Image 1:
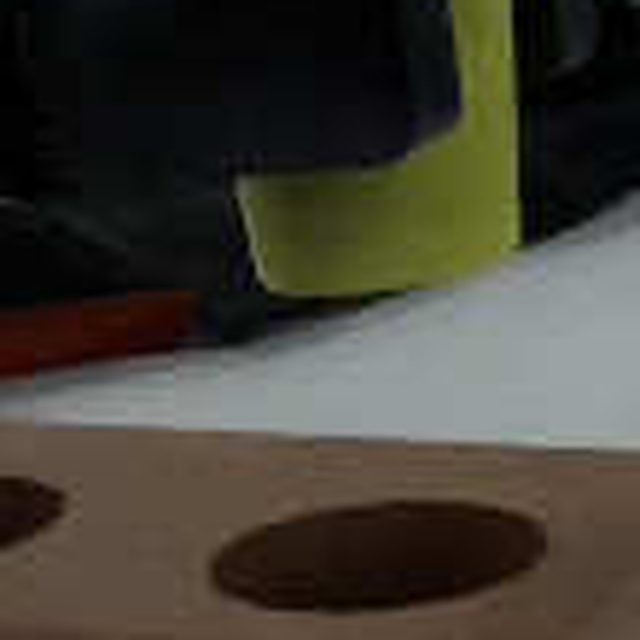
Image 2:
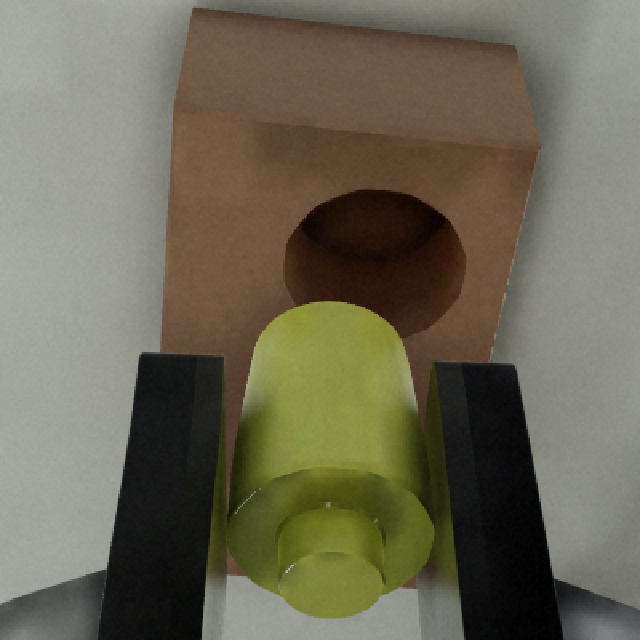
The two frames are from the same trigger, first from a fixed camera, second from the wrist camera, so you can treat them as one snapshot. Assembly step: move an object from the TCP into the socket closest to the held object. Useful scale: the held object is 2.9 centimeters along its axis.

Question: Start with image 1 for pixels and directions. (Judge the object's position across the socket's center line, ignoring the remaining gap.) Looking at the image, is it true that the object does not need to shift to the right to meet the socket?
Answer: Yes
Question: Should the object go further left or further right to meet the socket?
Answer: left
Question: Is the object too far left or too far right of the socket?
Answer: right
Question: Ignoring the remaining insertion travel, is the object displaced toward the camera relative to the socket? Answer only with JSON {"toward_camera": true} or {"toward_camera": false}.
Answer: {"toward_camera": false}
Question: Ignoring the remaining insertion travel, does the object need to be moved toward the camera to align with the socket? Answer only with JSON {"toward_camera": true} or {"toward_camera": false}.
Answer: {"toward_camera": true}
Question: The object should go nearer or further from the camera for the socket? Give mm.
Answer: Nearer, 5 mm.
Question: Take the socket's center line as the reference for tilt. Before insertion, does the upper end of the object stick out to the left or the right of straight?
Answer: left
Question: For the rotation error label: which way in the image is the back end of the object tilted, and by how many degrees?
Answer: Left, 3°
